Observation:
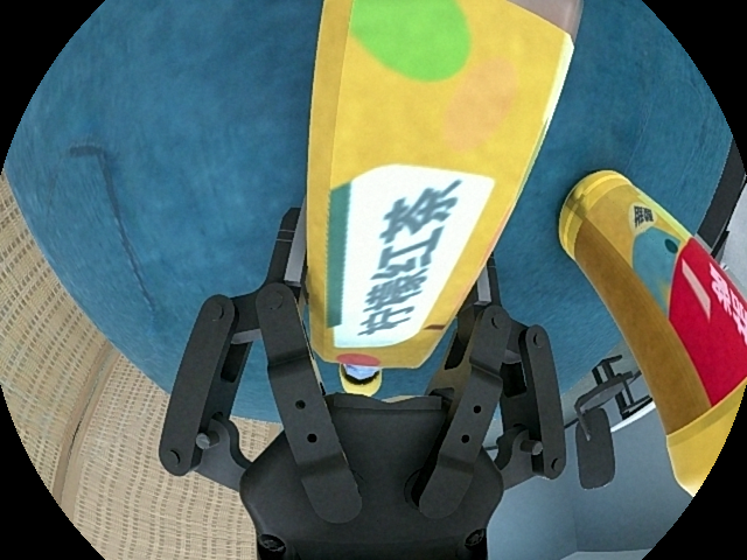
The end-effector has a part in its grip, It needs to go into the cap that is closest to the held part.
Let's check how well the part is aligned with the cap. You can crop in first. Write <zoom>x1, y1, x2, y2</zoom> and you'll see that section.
<zoom>290, 260, 430, 400</zoom>
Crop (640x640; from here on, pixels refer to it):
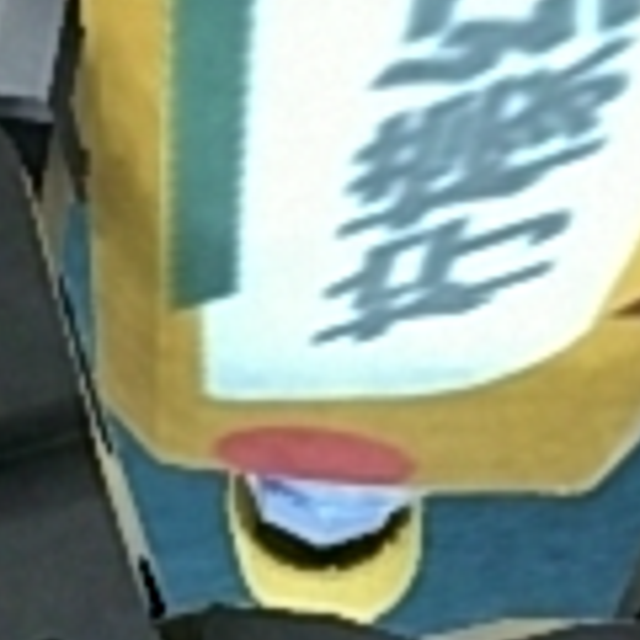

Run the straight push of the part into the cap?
Not yet. Swing the part's back end 8° left and 3° to the far side, pivoting on its leading end. Then guide it straight in.
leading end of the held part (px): [324, 472]
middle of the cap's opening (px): [324, 490]
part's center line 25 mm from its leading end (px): [346, 385]
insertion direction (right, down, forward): [0.00, 0.73, 0.68]
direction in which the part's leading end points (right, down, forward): [-0.15, 0.70, 0.70]
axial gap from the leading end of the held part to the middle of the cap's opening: 4.6 mm
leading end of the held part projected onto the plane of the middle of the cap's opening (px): [325, 487]
